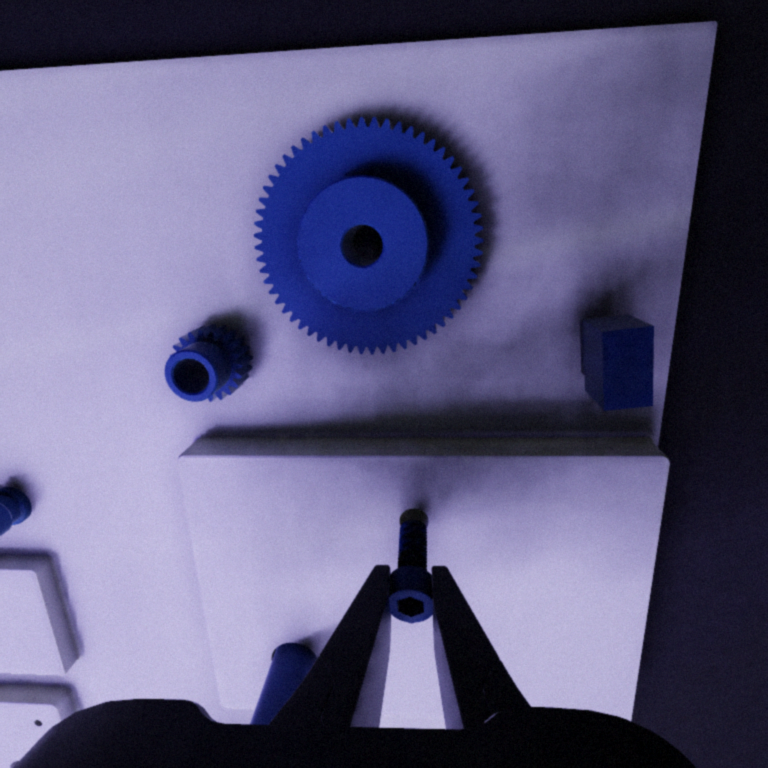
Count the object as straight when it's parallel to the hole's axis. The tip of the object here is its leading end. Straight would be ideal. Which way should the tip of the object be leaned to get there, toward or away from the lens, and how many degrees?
Away from the lens, 9°
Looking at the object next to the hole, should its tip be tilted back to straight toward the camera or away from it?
Its tip should be tilted back away from the camera.
